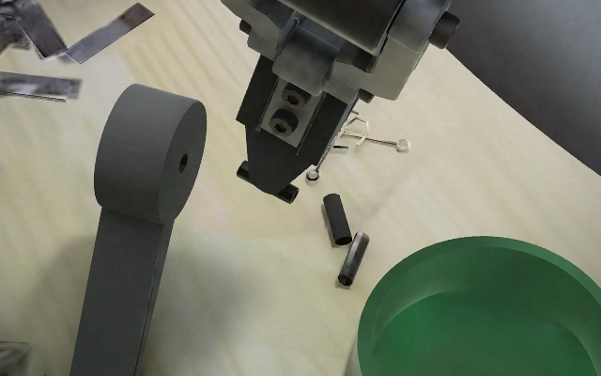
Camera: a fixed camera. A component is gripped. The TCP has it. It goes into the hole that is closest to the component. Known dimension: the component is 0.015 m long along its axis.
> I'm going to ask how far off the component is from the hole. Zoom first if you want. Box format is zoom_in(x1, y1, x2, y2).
zoom_in(110, 40, 330, 260)
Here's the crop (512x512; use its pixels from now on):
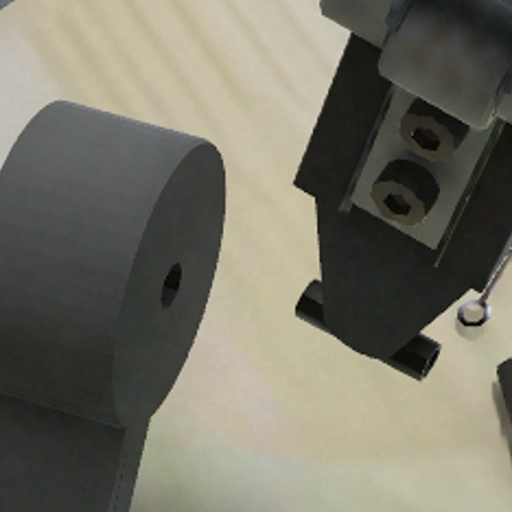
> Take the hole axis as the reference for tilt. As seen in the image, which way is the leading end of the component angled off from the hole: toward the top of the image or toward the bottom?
top
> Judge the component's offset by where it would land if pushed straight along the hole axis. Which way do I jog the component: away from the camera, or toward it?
away
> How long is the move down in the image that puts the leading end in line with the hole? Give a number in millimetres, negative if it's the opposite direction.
2.7
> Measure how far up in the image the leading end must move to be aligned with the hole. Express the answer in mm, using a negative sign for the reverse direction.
-2.7
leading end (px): (305, 297)
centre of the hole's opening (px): (171, 285)
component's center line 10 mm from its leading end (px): (389, 341)
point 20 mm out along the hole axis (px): (346, 336)
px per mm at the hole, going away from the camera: 2.6
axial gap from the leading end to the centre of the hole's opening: 16.4 mm
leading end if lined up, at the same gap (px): (314, 326)
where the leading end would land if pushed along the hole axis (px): (158, 255)
